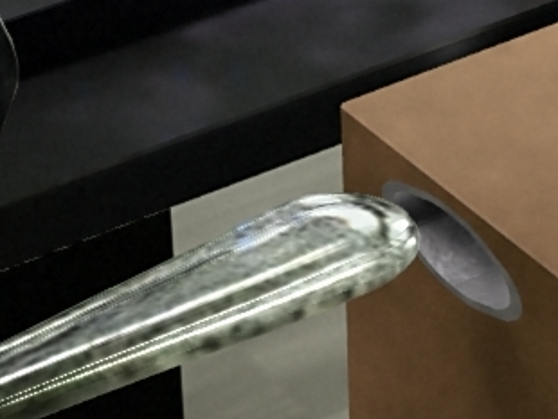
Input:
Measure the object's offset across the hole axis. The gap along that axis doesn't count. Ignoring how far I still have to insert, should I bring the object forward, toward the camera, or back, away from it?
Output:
I should bring it back.

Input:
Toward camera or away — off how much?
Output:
7.5 mm toward the camera.

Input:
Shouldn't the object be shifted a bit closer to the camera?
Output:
No

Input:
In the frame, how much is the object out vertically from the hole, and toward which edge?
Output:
6.7 mm, toward the top edge

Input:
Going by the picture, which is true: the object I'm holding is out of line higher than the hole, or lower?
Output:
higher
